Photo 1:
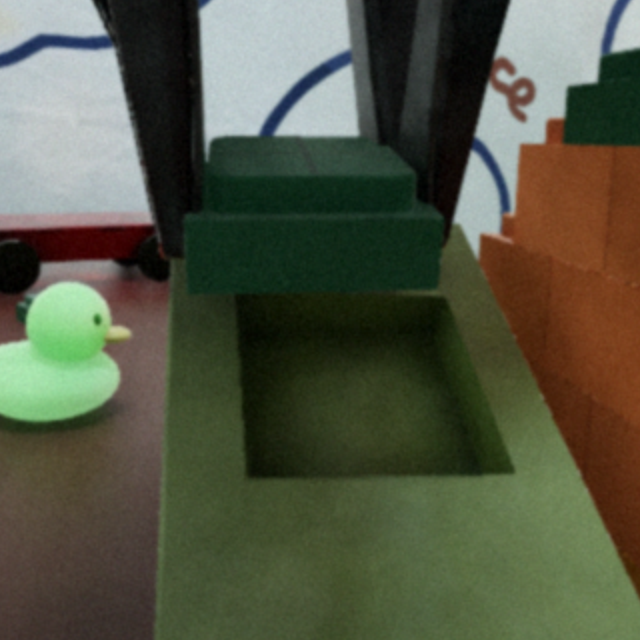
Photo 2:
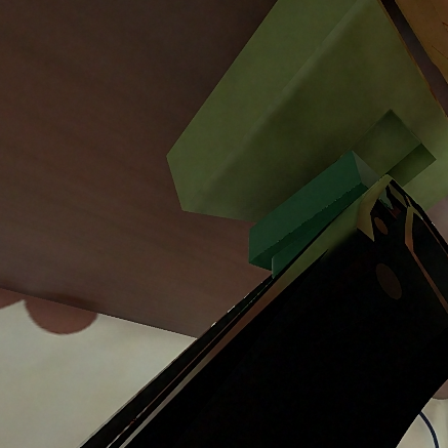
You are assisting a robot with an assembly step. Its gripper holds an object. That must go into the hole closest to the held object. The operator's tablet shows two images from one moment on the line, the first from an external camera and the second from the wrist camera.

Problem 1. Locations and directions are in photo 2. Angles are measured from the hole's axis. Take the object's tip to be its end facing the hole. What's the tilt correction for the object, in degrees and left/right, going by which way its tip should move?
11° left

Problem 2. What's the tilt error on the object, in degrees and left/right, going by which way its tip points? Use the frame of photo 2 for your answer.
11° right

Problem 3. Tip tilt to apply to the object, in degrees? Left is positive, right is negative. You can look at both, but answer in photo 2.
+11°

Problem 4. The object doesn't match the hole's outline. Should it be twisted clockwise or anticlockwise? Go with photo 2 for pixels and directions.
anticlockwise

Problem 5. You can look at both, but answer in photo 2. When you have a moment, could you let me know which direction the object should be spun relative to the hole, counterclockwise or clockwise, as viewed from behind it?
Counterclockwise

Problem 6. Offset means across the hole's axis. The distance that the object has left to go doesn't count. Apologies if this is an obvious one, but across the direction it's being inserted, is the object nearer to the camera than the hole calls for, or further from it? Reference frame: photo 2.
nearer

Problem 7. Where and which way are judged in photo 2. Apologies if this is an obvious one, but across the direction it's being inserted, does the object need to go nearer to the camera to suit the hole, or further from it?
further

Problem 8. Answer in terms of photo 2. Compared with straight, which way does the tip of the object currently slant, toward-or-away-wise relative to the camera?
Away from the camera

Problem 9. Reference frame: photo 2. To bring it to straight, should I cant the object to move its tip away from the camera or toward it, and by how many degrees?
Tip toward the camera, 15°

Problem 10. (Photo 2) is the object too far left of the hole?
yes

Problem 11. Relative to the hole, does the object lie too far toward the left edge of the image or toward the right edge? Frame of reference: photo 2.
It lies too far toward the left edge.
